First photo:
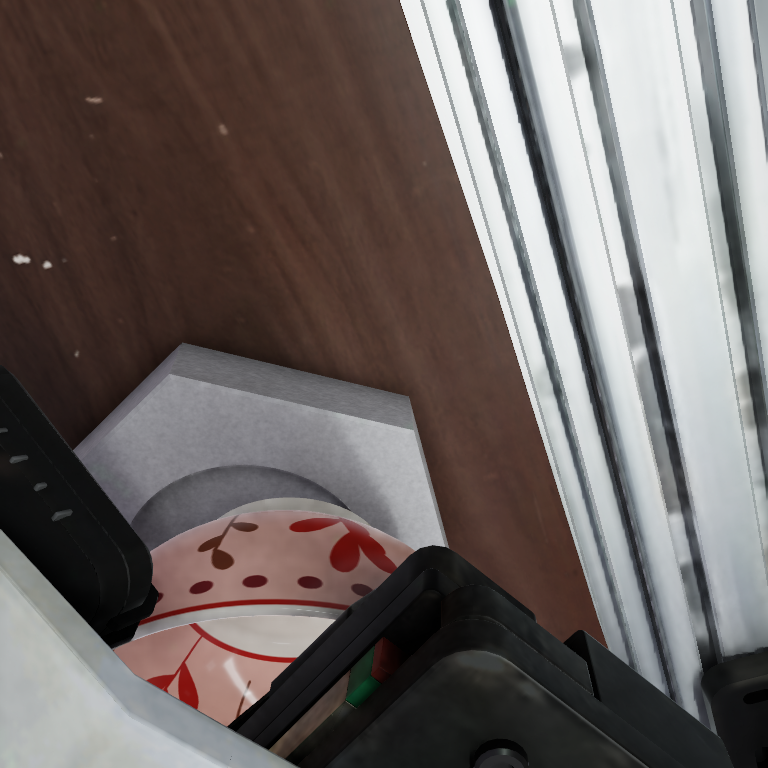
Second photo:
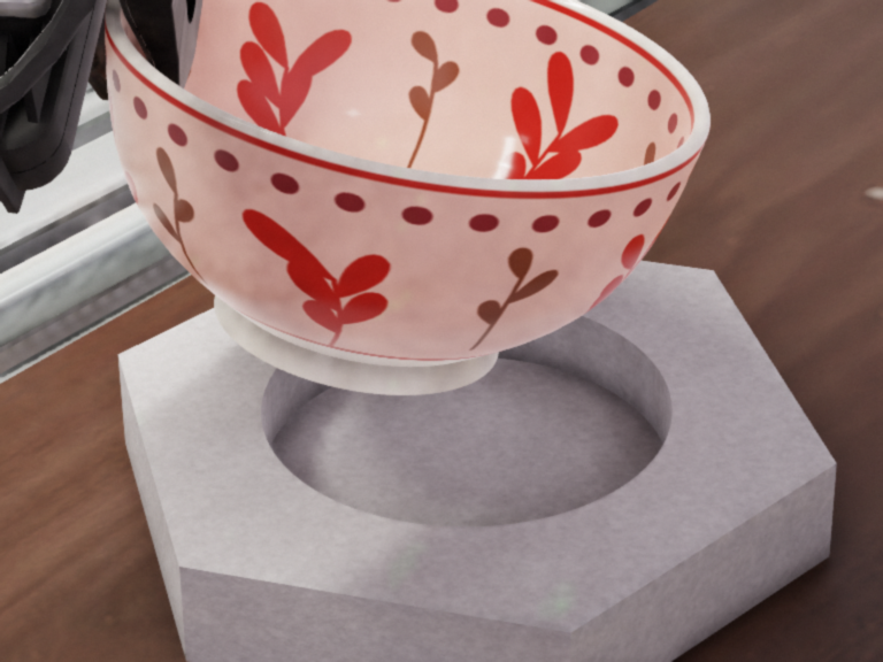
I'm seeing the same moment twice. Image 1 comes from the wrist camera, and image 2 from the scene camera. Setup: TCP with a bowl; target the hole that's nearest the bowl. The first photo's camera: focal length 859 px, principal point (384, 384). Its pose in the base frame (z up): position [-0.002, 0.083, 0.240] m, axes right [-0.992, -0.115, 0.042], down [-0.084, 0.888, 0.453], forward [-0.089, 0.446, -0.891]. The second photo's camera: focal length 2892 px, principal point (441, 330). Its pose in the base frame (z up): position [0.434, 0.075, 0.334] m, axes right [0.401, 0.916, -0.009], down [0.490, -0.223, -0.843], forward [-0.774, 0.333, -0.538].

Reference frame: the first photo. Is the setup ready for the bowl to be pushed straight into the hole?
No. Tilt the bowl's rear end 13° towards the camera, pivoting on its leading end. Shift the bowl 13.0 mm left and 17.3 mm away from the camera. Then slide it straight in.
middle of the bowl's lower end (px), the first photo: (292, 561)
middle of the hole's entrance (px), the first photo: (248, 570)
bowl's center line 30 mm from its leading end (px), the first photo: (287, 651)
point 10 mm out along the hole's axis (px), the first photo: (245, 591)
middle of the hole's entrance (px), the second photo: (466, 404)
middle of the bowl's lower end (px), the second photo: (357, 323)
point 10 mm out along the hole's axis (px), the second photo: (466, 361)
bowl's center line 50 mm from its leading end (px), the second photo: (405, 85)
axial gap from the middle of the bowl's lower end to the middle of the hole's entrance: 15.0 mm
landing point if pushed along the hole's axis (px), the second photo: (359, 389)
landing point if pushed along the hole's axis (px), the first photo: (295, 530)
